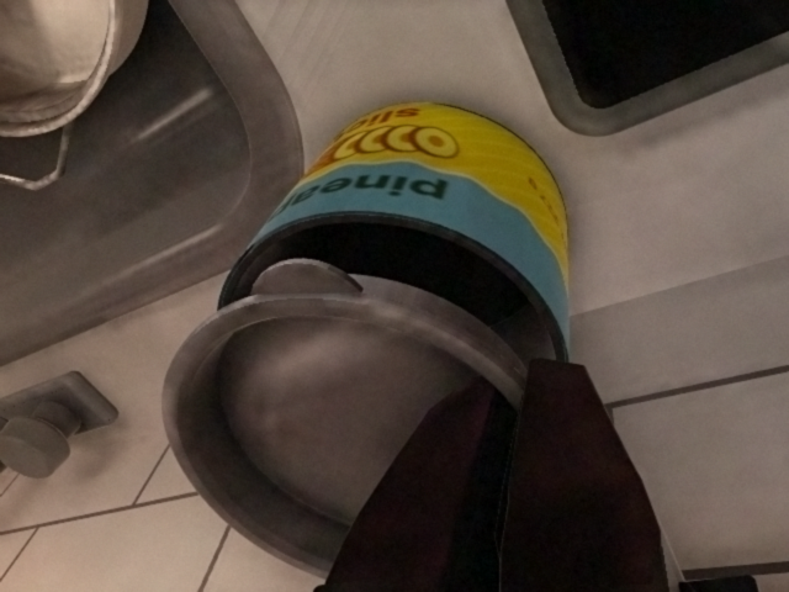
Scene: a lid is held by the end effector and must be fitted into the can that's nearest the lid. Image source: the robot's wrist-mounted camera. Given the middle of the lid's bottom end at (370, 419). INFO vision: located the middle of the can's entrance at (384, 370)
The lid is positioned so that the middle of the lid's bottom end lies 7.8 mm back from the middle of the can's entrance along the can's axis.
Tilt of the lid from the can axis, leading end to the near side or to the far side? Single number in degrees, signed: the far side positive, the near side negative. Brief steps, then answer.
If it were straight, the lid would be seen about 50° from end-on
It's seen about 47° from end-on
Its back end leans 50 - 47 = 3° to the near side, so its leading end points to the far side
Answer: 3

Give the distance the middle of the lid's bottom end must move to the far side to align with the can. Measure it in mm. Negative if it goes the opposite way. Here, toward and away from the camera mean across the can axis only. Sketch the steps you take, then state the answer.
Leading end at (370, 419), can at (384, 370)
Gap along the axis ≈ 7.8 mm
Pushed straight in, it lands at (381, 387)
Its miss has a component of 17.3 px to the far side
Scale that way ≈ 3.85 px/mm
Offset = 17.3 / 3.85 = 4.5 mm
Answer: -4.5

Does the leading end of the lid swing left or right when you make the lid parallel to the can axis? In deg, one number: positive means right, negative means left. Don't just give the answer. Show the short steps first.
Leading end at (370, 419)
10 mm back along its center line: (355, 462)
If it were straight, that would be at (355, 465)
The difference has a component of 1.3 px left
At about 6.22 px/mm, that's 1.3 / 6.22 = 0.2 mm
Its back end leans asin(0.2 / 10) = 1° that way, so its leading end points right
Answer: -1
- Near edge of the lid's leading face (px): (416, 284)
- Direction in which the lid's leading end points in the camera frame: [0.22, -0.54, 0.81]
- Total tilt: 3°
